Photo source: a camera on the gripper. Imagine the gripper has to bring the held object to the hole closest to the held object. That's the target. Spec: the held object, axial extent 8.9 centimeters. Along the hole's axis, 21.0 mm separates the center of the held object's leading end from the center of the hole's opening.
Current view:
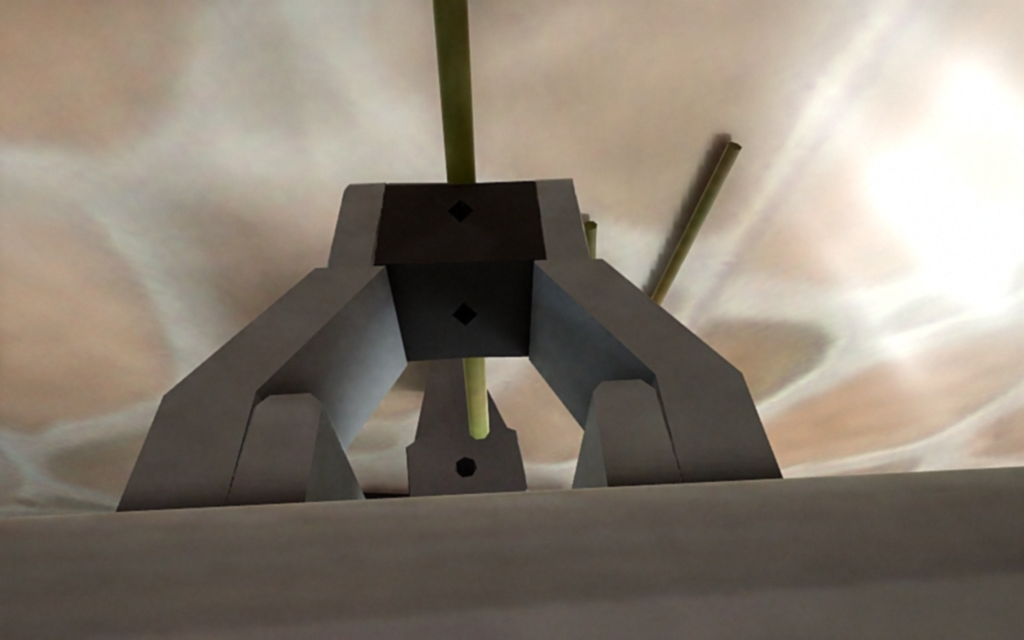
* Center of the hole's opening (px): (465, 467)
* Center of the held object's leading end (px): (479, 431)
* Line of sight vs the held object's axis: 34 deg
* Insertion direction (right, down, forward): [-0.02, 0.65, 0.76]
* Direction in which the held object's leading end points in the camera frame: [0.00, 0.71, 0.71]
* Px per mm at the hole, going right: 4.3
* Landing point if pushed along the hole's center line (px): (481, 477)
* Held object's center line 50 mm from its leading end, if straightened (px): (470, 244)
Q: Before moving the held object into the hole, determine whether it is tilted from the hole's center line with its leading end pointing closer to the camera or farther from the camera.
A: Closer
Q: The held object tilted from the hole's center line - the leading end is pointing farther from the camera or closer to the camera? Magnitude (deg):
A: Closer, 5 deg
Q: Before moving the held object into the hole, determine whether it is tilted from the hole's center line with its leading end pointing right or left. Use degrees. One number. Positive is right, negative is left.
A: 1
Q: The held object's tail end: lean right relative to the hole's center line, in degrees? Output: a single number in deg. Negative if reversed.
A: -1
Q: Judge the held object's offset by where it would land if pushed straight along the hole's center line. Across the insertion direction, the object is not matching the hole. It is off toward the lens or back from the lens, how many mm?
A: Toward the lens, 2.8 mm.
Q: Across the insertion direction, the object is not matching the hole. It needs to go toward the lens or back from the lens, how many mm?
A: Back from the lens, 2.8 mm.
